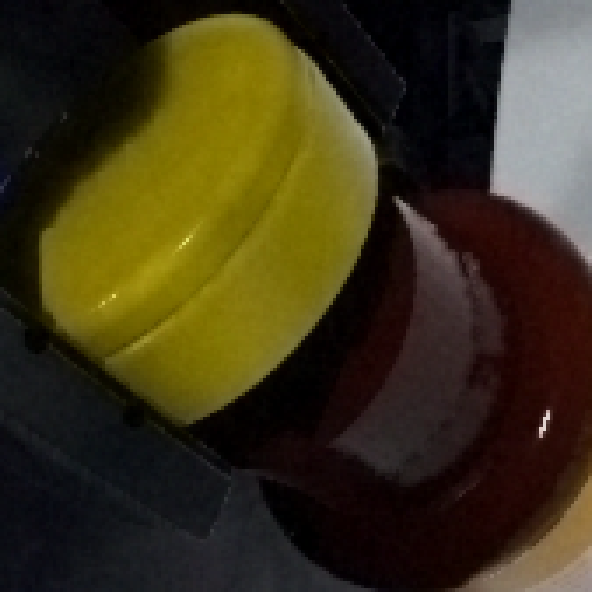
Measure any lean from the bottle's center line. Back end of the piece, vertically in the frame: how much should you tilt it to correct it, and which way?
12°, down

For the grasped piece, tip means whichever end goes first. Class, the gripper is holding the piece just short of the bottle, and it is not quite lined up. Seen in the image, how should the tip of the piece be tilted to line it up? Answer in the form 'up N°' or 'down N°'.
up 12°

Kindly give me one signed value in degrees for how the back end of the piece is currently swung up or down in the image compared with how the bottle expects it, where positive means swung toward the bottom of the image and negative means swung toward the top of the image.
-12°

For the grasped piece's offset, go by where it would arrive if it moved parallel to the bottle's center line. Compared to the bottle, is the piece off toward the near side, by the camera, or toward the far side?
Toward the far side, 4.3 mm.

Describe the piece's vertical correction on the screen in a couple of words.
Move it down

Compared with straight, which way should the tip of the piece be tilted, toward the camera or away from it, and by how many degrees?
Away from the camera, 7°
